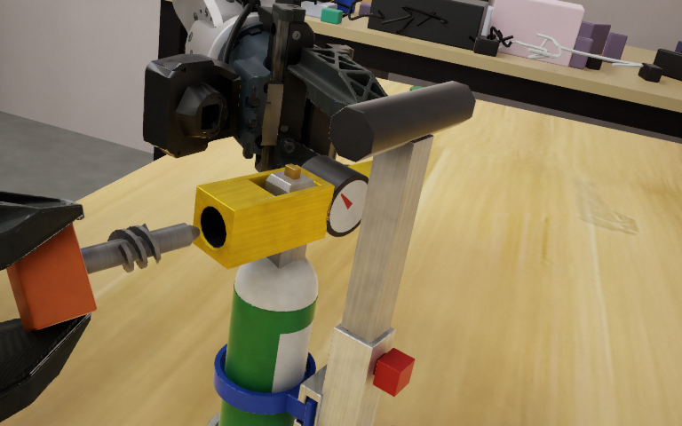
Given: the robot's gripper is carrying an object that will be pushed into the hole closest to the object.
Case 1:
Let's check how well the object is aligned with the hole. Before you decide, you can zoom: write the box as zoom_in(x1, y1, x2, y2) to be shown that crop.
zoom_in(90, 120, 270, 300)
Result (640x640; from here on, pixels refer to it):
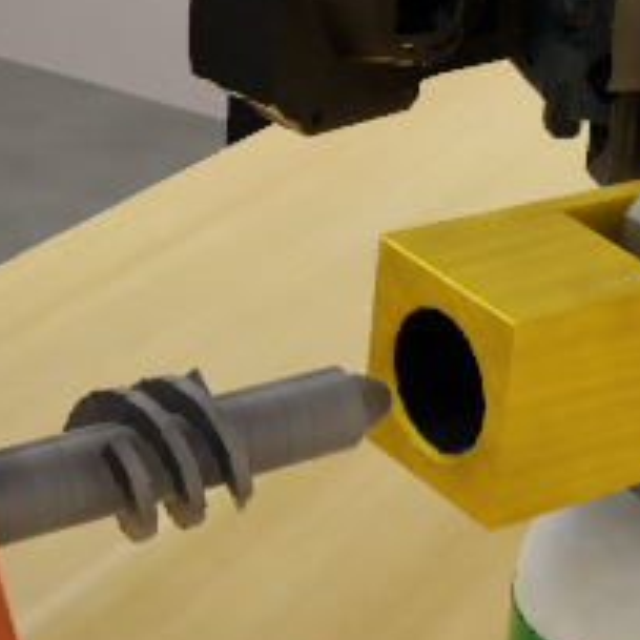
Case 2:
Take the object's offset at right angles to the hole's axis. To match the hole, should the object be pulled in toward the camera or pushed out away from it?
Pushed out
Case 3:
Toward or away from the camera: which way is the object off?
Toward the camera
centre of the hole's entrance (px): (434, 381)
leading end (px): (386, 395)
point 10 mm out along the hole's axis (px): (333, 409)
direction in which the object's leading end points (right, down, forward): [0.70, -0.21, 0.68]
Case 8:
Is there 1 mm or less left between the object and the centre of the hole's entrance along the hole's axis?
no
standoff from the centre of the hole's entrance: 6.1 mm
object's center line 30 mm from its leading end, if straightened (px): (44, 489)
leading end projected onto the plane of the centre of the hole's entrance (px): (446, 379)
